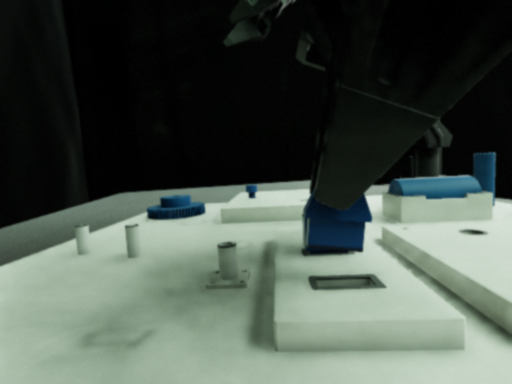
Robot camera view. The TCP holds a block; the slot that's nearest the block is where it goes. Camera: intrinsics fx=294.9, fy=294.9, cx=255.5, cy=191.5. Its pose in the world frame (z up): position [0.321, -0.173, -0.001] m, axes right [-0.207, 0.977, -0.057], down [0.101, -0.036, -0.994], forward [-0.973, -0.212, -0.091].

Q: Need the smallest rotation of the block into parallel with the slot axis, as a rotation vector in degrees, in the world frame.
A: [6, 2, 0]

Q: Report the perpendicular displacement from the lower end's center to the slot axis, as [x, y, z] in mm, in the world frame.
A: [-0.2, 3.4, 0.0]

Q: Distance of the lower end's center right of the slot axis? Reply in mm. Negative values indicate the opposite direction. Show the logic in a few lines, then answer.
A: Lower end at [333, 247], slot at [344, 281]
Gap along the axis ≈ 12.1 mm
Pushed straight in, it lands at [334, 281]
Its miss has a component of 10.3 px left
Scale that way ≈ 3.01 px/mm
Offset = 10.3 / 3.01 = 3.4 mm
=> -3.4

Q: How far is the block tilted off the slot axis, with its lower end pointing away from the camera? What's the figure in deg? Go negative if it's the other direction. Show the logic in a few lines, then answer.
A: Lower end at [333, 247]
10 mm back along its center line: [335, 218]
If it were straight, that would be at [332, 218]
The difference has a component of 0.2 px farther from the camera
At about 0.56 px/mm, that's 0.2 / 0.56 = 0.4 mm
Its tail end leans asin(0.4 / 10) = 2° that way, so its lower end points closer to the camera
=> -2

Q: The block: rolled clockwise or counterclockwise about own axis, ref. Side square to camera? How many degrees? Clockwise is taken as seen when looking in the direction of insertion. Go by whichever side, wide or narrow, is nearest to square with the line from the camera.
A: 11° counterclockwise
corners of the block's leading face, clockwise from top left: [305, 243], [357, 247], [362, 252], [307, 248]
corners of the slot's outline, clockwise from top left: [314, 278], [369, 276], [376, 285], [317, 286]
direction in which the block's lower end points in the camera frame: [-0.05, 0.99, 0.09]
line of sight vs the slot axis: 68°
